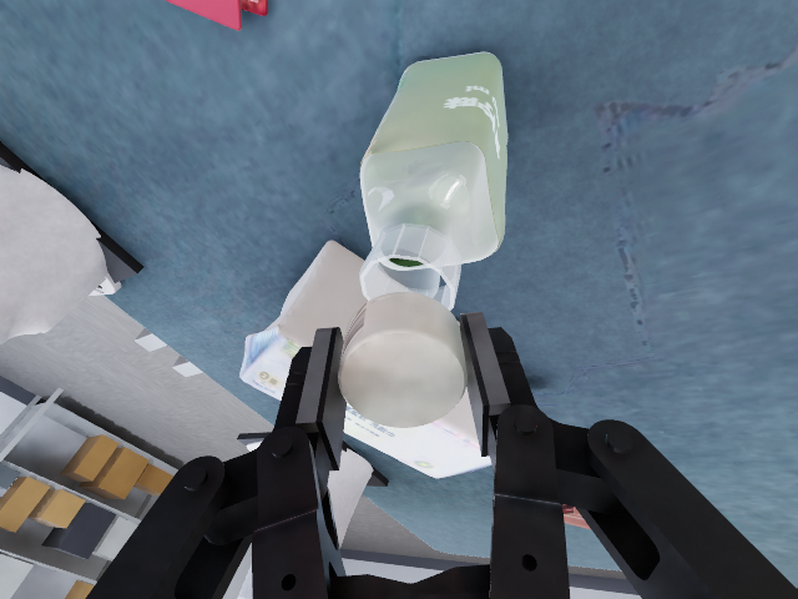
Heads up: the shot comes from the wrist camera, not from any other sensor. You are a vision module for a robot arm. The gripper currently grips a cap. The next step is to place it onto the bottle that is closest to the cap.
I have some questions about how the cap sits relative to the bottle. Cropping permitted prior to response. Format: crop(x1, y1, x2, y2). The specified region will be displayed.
crop(320, 210, 530, 420)
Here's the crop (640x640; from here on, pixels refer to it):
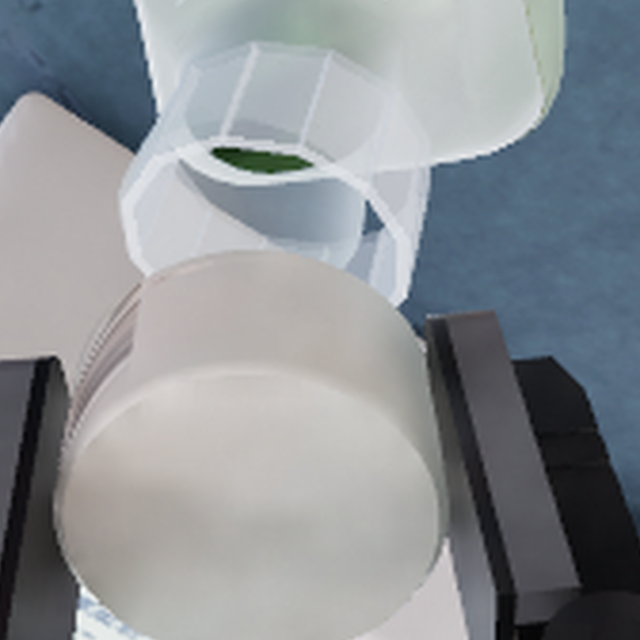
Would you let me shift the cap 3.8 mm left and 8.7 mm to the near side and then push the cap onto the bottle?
No. Swing the cap's rear end 8.6° left and 19.4° to the far side, pivoting on its leading end. Then make that move, and push it straight on.
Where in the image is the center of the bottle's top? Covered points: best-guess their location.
[263, 250]
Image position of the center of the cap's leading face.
[252, 405]
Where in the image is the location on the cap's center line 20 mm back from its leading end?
[250, 528]
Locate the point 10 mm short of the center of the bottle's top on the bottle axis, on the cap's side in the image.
[242, 316]
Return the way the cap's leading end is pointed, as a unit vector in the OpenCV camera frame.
[0.02, -0.50, 0.87]
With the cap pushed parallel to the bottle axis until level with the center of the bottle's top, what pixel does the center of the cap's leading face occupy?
[281, 308]
